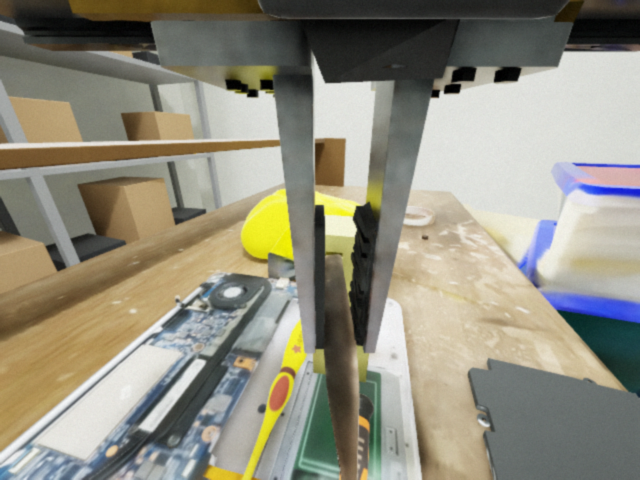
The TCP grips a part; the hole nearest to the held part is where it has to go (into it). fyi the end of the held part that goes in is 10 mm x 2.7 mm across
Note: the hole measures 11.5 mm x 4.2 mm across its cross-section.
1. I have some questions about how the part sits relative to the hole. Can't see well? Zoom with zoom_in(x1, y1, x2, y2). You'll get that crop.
zoom_in(270, 200, 370, 300)
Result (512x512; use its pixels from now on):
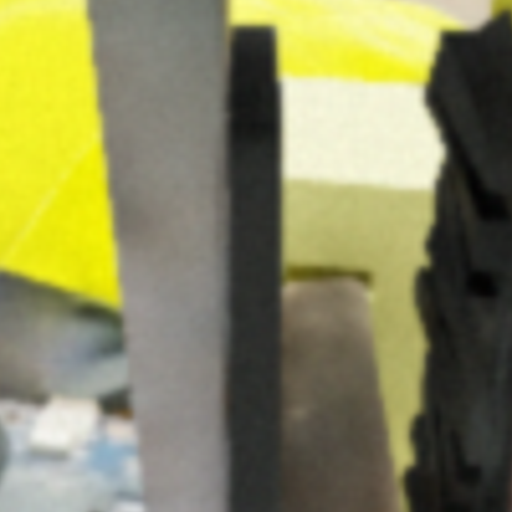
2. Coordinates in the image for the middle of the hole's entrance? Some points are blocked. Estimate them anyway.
(322, 282)
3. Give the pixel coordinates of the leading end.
(322, 287)
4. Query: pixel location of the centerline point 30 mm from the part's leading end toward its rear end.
(334, 447)
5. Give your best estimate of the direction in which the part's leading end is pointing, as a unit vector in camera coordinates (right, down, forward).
[0.01, -0.43, 0.90]
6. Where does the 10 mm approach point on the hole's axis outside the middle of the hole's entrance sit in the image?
(307, 322)
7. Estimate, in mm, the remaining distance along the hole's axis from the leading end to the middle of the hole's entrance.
4.4 mm
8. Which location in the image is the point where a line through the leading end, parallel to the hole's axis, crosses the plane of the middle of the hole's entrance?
(328, 271)
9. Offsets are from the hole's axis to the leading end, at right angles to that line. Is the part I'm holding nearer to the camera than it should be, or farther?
It's nearer than it should be.
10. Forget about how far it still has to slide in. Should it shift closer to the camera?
No
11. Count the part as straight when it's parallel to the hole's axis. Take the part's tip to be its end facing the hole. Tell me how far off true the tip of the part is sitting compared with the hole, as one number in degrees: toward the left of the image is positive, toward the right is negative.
12.4°
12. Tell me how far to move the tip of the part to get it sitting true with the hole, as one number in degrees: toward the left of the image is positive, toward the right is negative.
-12.4°
